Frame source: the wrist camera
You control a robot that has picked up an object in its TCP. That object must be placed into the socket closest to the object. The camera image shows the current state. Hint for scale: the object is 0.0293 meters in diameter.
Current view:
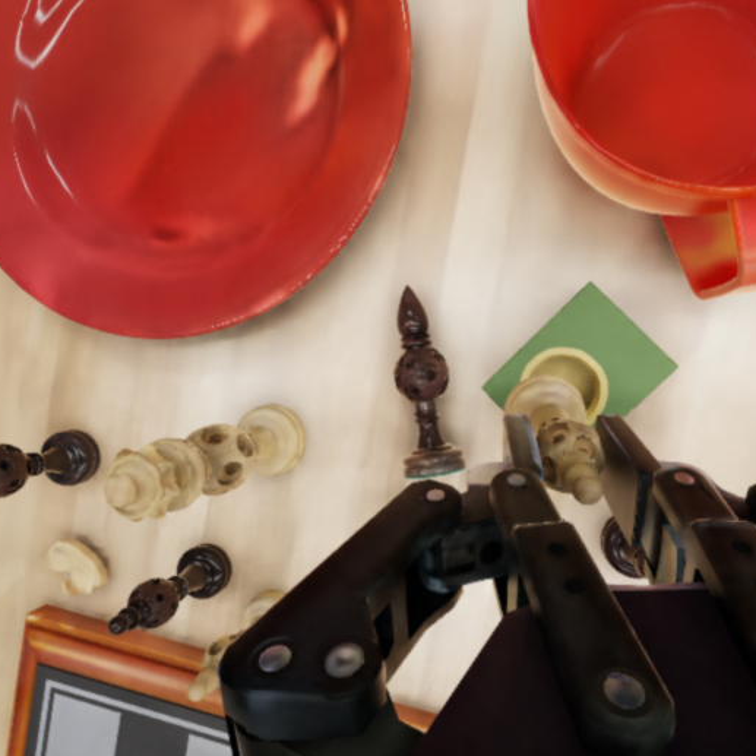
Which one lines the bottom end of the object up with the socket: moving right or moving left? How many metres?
Right, 0.009 m

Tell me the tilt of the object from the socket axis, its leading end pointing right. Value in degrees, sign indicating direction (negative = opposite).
-8.2

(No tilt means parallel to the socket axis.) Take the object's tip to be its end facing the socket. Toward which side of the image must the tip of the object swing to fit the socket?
Right

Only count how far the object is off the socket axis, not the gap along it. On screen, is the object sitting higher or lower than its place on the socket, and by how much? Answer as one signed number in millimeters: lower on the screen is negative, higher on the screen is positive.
-7 mm

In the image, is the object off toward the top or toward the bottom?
Bottom

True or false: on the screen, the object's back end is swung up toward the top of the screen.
False

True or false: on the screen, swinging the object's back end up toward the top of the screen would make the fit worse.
False

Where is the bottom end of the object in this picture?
[543, 412]

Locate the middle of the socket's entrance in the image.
[563, 390]

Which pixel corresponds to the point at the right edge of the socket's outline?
[600, 390]

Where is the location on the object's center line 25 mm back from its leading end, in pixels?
[556, 436]

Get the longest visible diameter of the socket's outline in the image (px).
75 px

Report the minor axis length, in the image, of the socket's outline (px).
71 px

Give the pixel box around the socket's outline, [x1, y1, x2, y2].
[526, 354, 600, 425]

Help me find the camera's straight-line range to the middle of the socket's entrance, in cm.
22.6 cm

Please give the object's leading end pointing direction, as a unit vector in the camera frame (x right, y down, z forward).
[0.01, -0.25, 0.97]

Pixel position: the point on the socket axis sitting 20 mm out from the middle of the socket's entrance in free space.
[566, 392]

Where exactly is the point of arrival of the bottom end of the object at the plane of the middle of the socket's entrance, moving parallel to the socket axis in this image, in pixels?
[541, 406]

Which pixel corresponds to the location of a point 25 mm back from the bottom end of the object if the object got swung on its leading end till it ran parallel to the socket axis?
[545, 418]
